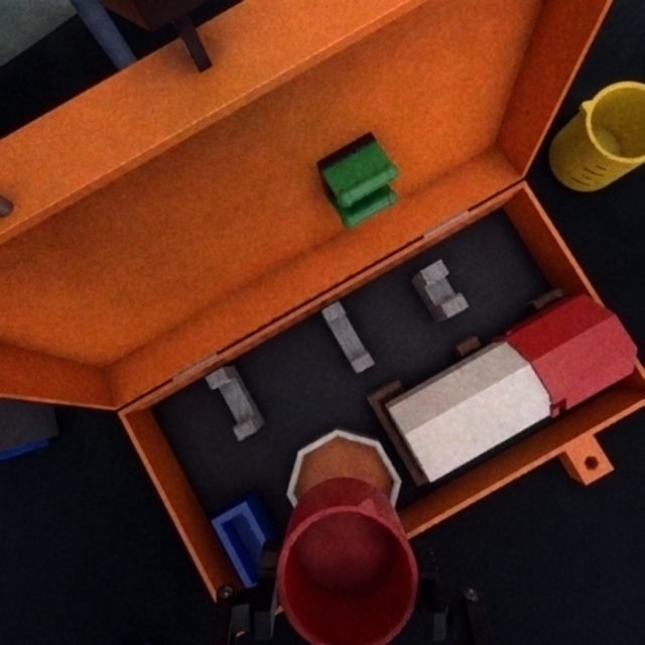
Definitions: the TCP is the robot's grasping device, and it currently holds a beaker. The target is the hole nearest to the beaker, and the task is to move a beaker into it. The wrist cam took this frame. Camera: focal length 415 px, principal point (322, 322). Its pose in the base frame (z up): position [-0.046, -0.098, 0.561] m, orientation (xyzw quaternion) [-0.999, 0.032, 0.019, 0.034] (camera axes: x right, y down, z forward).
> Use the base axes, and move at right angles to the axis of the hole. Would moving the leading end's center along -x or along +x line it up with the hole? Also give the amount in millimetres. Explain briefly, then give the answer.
Move right ≈ 0.5 mm, along [1.00, -0.03, 0.00]
Move to the far side ≈ -6.2 mm, along [-0.03, -1.00, 0.00]
x: 0.5 × 1.0 + -6.2 × -0.03 = 0.7 mm
=> +x, 0.7 mm

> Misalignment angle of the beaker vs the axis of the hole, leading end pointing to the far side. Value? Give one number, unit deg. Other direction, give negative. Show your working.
If it were straight, the beaker would be seen about 23° from end-on
It's seen about 22° from end-on
Its back end leans 23 - 22 = 1° to the near side, so its leading end points to the far side
=> 1

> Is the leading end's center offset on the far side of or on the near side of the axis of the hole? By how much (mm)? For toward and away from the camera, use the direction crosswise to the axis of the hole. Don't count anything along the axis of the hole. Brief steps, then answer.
Leading end at (344, 535), hole at (343, 488)
Gap along the axis ≈ 50.8 mm
Pushed straight in, it lands at (343, 498)
Its miss has a component of 10.3 px to the far side
Scale that way ≈ 1.66 px/mm
Offset = 10.3 / 1.66 = 6.2 mm
=> Far side, 6.2 mm

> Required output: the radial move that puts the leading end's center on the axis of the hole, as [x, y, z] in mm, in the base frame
[0.7, 6.2, 0.0]

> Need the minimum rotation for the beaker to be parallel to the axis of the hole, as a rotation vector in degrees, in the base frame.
[2, -1, 0]

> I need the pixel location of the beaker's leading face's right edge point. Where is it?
(401, 533)

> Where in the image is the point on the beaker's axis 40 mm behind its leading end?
(346, 576)

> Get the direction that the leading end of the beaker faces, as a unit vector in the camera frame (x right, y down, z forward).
[0.03, 0.10, 1.00]

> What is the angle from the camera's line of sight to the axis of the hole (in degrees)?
18 degrees

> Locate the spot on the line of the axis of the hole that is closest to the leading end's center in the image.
(345, 522)
